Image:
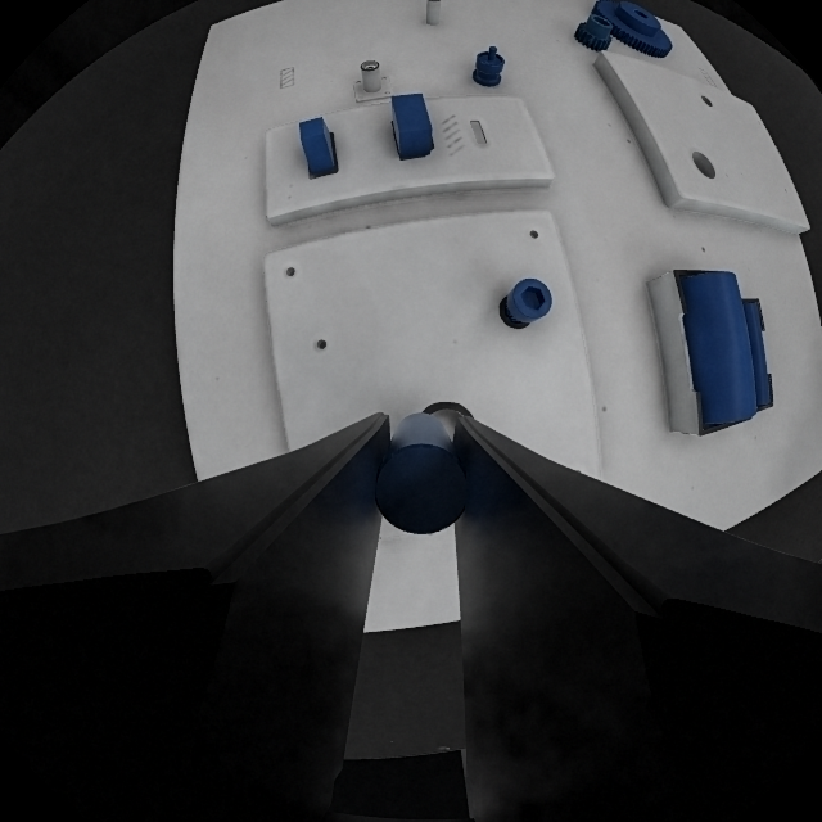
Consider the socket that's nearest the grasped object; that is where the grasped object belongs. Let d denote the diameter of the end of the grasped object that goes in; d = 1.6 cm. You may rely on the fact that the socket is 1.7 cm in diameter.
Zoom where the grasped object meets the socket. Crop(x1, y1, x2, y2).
crop(310, 340, 500, 530)
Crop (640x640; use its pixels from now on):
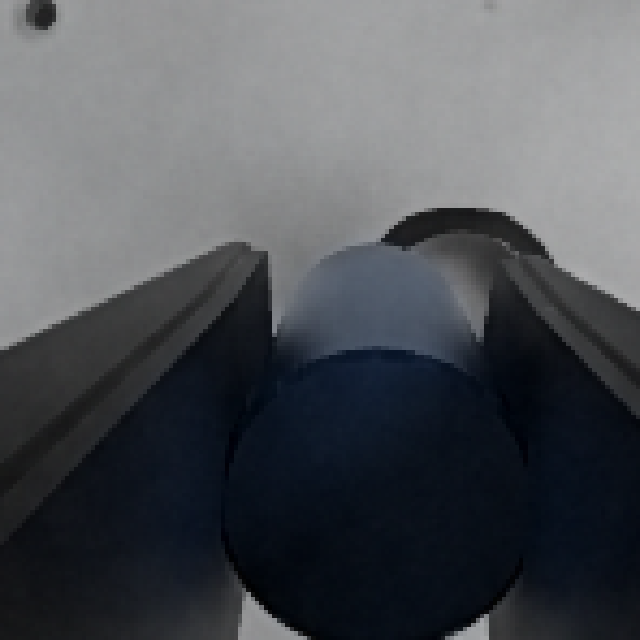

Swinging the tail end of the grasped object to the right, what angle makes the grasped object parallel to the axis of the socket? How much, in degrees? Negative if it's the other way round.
1

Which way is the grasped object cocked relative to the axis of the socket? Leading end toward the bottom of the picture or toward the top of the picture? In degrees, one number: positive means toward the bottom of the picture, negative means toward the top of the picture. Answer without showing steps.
-3

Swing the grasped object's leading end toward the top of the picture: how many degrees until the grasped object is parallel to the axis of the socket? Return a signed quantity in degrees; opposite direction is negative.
-3

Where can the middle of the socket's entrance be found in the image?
[461, 316]

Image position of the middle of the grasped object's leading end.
[374, 331]

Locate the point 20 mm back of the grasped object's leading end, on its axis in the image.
[375, 380]

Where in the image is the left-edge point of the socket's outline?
[375, 316]

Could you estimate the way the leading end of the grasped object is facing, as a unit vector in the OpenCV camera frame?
[0.02, -0.10, 0.99]

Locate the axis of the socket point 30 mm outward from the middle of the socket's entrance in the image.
[499, 360]

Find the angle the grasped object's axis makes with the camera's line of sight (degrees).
10

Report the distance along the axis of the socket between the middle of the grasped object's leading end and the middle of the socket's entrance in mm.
Hard to tell when looking along the axis: roughly 8 to 21 mm. A look from the side would settle it.

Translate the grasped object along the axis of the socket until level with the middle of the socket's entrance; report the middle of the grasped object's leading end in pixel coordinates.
[371, 316]
